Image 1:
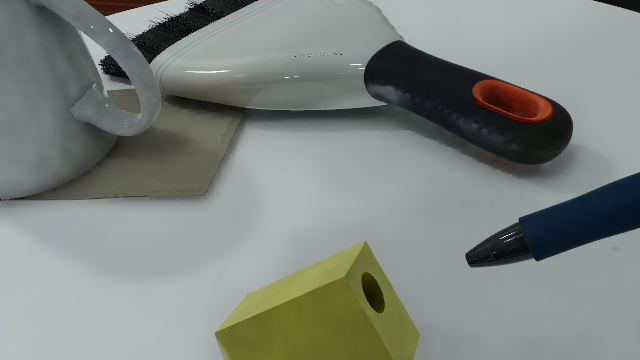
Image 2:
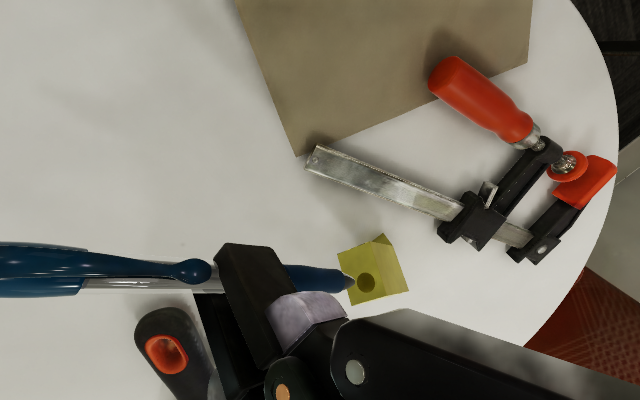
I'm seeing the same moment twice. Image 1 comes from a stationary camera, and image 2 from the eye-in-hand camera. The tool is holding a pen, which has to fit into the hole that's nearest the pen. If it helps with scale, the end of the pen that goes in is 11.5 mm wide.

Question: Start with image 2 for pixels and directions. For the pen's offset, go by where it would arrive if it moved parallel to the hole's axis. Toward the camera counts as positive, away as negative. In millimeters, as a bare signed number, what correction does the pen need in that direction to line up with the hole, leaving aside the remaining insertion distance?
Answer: -5.9

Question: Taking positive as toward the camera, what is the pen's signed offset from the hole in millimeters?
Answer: +5.9 mm

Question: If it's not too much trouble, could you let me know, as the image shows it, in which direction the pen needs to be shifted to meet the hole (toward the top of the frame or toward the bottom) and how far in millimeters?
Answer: Toward the bottom of the frame, 1.0 mm

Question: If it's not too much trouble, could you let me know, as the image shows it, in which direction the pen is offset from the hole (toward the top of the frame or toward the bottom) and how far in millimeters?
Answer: Toward the top of the frame, 1.0 mm

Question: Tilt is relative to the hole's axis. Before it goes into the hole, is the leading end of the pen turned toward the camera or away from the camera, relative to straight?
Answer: toward

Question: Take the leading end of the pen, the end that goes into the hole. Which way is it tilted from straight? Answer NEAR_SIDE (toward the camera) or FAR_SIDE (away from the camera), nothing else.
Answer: NEAR_SIDE

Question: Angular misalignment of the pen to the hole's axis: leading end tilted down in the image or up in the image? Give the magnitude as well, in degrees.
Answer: down, 3 degrees

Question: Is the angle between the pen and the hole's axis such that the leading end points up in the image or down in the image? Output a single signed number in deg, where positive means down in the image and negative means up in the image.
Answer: 3
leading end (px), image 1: (467, 260)
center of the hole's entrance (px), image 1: (373, 292)
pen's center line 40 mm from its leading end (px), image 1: (630, 203)
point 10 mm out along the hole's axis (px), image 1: (404, 279)
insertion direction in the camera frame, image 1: [-0.82, 0.42, 0.40]
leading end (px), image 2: (352, 281)
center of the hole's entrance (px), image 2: (365, 282)
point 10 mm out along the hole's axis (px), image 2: (358, 283)
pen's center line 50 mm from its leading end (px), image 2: (285, 278)
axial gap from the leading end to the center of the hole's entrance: 2.98 cm
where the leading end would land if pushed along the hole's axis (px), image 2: (374, 280)
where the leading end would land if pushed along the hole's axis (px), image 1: (368, 301)

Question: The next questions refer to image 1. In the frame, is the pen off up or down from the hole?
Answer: down

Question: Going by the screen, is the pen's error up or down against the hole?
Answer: The error is down on the screen.
